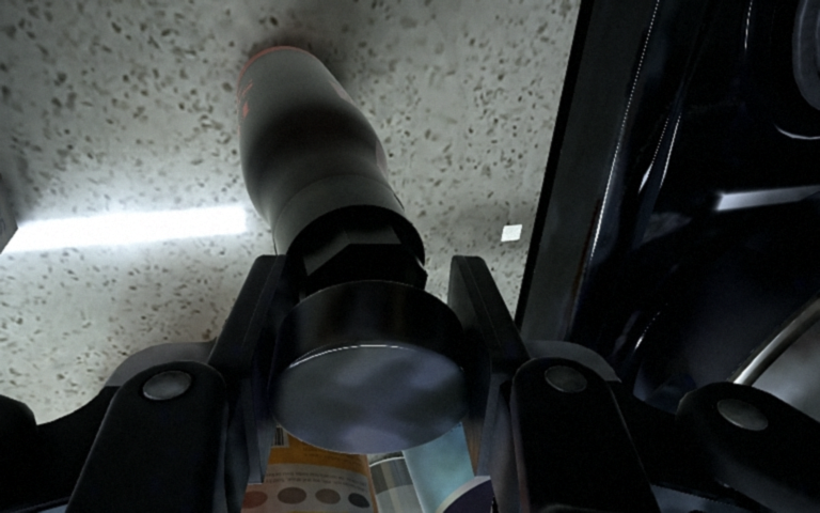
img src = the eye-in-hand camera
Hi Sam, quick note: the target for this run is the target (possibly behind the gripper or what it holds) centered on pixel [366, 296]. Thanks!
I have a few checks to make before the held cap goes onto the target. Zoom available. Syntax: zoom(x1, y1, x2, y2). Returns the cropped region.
zoom(180, 163, 530, 513)
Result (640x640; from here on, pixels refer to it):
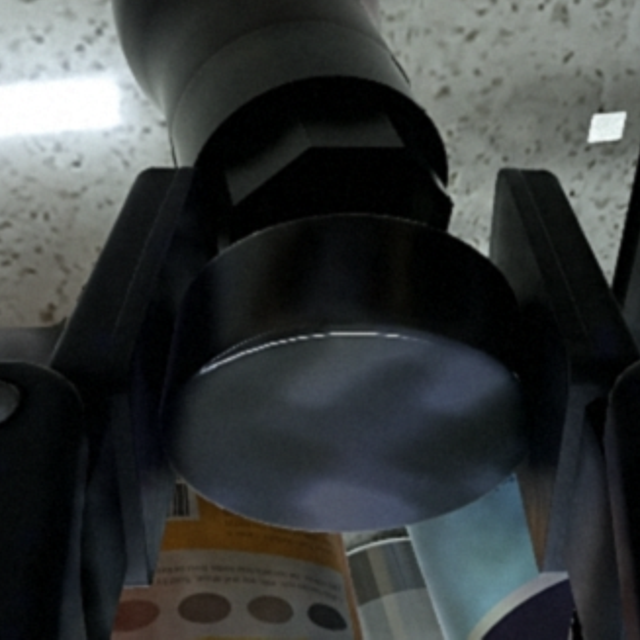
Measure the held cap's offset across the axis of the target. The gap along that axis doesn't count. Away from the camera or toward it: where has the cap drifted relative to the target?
Toward it
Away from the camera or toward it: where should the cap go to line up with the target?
Away from it
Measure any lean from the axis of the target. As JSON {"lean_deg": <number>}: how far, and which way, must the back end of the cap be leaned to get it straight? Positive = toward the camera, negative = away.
{"lean_deg": 5}
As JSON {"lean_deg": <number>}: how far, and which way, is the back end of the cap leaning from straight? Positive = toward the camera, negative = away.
{"lean_deg": -5}
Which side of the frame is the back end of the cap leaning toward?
Left
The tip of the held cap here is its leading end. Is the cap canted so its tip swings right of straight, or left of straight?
Right
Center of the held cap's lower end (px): (350, 330)
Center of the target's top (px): (341, 243)
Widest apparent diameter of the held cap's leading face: 341 px
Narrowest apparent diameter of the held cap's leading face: 217 px
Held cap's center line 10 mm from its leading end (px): (351, 420)
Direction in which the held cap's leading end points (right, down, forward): [-0.06, -0.66, 0.75]
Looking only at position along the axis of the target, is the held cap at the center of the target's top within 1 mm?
No
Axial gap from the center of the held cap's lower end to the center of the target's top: 17.1 mm
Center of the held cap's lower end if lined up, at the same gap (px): (381, 344)
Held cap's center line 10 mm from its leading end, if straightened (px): (378, 405)
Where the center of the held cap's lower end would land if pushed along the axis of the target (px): (314, 229)
